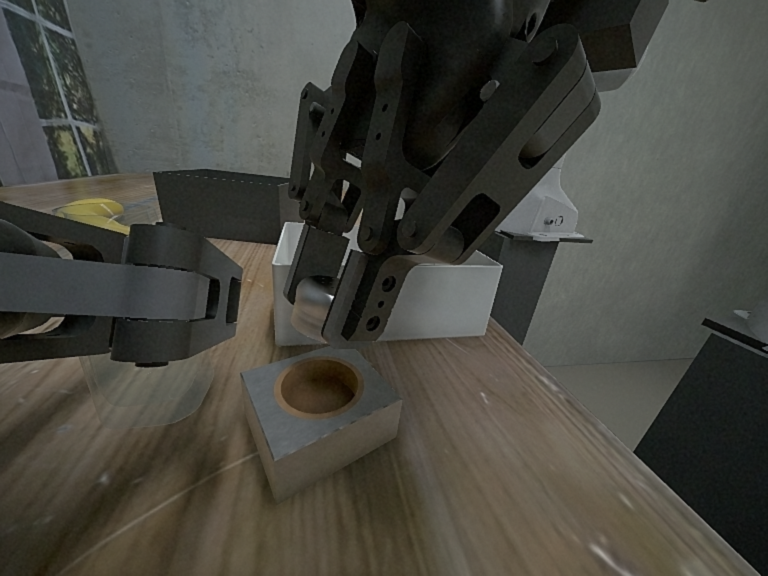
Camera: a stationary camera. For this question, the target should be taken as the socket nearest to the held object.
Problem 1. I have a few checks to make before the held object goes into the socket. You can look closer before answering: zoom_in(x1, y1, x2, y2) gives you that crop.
zoom_in(230, 260, 410, 440)
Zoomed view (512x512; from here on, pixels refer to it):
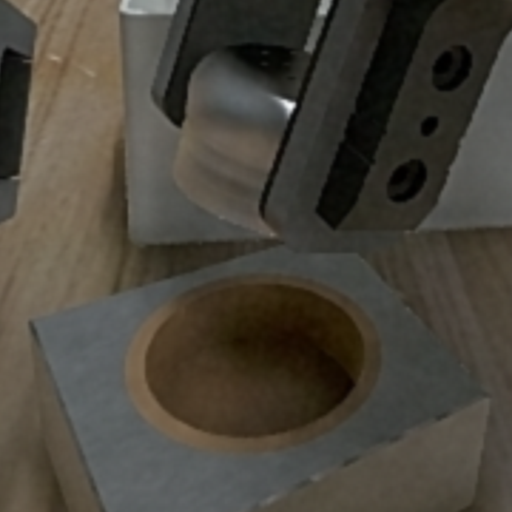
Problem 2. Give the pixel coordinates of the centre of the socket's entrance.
(257, 351)
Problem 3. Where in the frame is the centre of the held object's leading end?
(278, 188)
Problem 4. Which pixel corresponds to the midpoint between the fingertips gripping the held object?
(277, 137)
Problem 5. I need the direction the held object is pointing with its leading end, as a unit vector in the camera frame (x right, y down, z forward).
[-0.29, 0.93, 0.23]
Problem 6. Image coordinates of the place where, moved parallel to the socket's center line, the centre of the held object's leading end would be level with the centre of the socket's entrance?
(274, 319)
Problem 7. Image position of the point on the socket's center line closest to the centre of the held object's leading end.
(260, 214)
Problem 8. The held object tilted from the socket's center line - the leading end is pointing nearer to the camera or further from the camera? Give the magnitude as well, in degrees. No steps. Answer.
Nearer, 8 degrees
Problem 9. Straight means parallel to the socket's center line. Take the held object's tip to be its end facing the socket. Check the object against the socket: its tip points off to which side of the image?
Left
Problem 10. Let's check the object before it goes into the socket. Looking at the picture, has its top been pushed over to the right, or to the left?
Right
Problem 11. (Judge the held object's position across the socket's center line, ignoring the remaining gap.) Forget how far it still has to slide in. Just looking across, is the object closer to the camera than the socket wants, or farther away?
farther away
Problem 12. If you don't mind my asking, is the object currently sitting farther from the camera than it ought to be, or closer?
farther
